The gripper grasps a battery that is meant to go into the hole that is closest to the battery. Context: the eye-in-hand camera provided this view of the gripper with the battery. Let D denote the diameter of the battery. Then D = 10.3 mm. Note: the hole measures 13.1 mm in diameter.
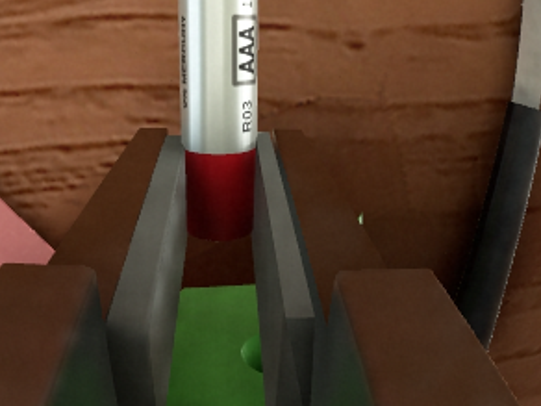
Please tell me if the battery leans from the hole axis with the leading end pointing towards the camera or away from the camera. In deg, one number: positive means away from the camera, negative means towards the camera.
5
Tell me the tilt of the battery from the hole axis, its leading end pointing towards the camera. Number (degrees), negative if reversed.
-5
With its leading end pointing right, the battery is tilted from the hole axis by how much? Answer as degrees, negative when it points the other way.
0
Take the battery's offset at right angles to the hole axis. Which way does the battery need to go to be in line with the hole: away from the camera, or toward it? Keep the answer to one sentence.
It needs to go toward the camera.
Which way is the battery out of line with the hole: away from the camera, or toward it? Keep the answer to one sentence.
It is out of line away from the camera.
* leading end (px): (219, 234)
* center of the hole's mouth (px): (286, 352)
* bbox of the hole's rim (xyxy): [241, 329, 331, 377]
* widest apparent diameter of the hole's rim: 89 px
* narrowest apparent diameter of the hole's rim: 48 px
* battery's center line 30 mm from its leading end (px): (218, 21)
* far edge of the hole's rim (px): (284, 329)
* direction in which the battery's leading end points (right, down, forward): [0.01, 0.94, 0.35]
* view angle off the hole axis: 57°
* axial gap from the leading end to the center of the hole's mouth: 15.9 mm
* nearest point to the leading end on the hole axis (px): (292, 251)
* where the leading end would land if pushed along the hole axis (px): (219, 329)
